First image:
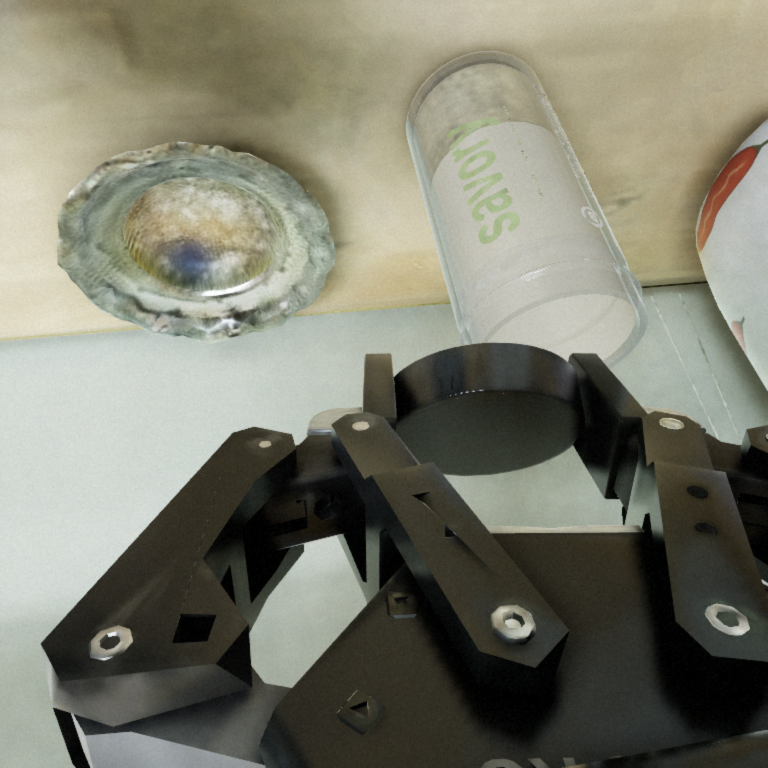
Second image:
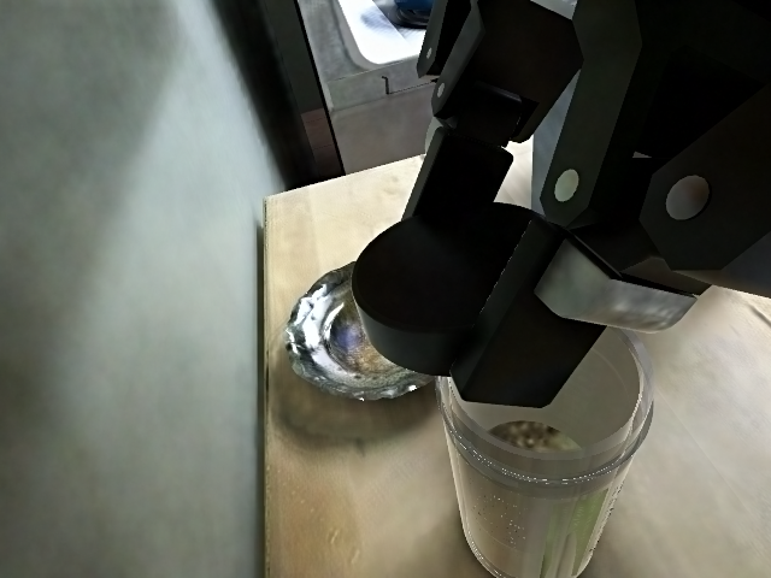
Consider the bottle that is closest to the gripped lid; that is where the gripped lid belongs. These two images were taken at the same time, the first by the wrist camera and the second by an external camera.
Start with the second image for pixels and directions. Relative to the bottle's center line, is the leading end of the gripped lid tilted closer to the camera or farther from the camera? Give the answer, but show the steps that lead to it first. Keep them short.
Leading end at (461, 297)
10 mm back along its center line: (455, 265)
If it were straight, that would be at (458, 267)
The difference has a component of 2.9 px farther from the camera
At about 2.93 px/mm, that's 2.9 / 2.93 = 1.0 mm
Its rear end leans asin(1.0 / 10) = 6° that way, so its leading end points closer to the camera
So: Closer

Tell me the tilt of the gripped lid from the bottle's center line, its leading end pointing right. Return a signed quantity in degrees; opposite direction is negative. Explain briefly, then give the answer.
Leading end at (461, 297)
10 mm back along its center line: (455, 265)
If it were straight, that would be at (458, 267)
The difference has a component of 3.4 px left
At about 4.32 px/mm, that's 3.4 / 4.32 = 0.8 mm
Its rear end leans asin(0.8 / 10) = 5° that way, so its leading end points right
So: 5

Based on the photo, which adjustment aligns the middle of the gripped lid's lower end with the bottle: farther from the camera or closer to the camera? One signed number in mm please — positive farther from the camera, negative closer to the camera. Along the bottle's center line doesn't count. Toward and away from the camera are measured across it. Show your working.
The second image: leading end at (461, 297), bottle at (539, 361)
The first image: leading end at (479, 395), bottle at (558, 347)
Let g be the gap along the axis, d the offset away from the second image's camera, and s the offset to the right in the second image
s ≈ -17.5 mm
In the second image it looks 13.3 mm out along the axis: 0.59 g + 0.8 d + 0.11 s = 13.3
In the first image it looks 5.0 mm out along the axis: 0.86 g - 0.38 d - 0.35 s = 5.0
Solving: g = 5.4 mm, d = 15.1 mm
So: -15.1
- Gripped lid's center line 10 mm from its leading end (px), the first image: (483, 429)
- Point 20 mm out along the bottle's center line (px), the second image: (544, 301)
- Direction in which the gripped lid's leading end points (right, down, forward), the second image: [0.24, 0.76, 0.60]
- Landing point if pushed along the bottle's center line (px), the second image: (463, 311)
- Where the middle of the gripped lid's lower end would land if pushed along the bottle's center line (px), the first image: (474, 379)
